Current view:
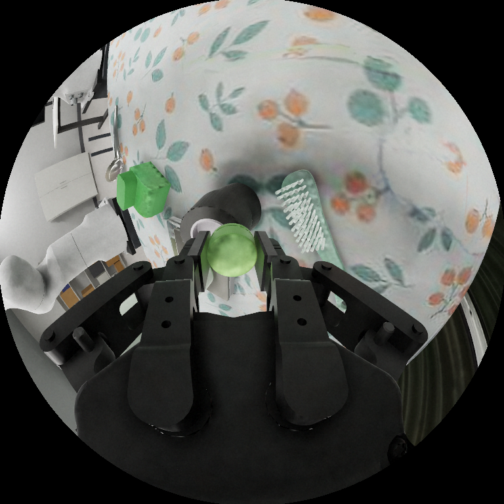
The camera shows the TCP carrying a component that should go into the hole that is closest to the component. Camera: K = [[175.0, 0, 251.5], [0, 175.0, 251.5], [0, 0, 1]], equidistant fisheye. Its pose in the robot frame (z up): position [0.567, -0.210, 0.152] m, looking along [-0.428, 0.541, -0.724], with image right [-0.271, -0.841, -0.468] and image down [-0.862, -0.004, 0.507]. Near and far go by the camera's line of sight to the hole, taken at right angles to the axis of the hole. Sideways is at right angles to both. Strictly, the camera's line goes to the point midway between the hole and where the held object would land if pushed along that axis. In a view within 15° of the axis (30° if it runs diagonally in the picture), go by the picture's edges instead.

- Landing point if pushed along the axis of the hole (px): (237, 230)
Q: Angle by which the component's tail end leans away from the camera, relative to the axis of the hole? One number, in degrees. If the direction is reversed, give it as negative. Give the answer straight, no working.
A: -16
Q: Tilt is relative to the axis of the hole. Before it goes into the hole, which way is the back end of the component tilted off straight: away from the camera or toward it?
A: The back end is tilted 16° toward the camera.
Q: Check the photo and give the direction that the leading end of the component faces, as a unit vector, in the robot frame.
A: [0.07, 0.56, -0.82]
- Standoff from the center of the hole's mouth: 18 mm
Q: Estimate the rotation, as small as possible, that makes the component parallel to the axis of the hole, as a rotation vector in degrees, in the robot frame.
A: [-17, -5, -5]
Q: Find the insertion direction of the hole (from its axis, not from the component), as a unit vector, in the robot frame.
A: [0.18, 0.29, -0.94]
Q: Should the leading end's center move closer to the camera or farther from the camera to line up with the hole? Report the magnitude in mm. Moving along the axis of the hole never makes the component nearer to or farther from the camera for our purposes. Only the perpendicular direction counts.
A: Farther, 19 mm
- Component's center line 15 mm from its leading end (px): (232, 255)
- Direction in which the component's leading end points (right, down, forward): [-0.11, -0.48, 0.87]
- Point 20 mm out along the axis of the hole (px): (202, 254)
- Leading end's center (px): (232, 244)
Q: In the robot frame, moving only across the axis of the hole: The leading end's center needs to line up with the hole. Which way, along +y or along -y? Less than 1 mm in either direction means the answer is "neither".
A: +y
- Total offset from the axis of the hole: 24 mm
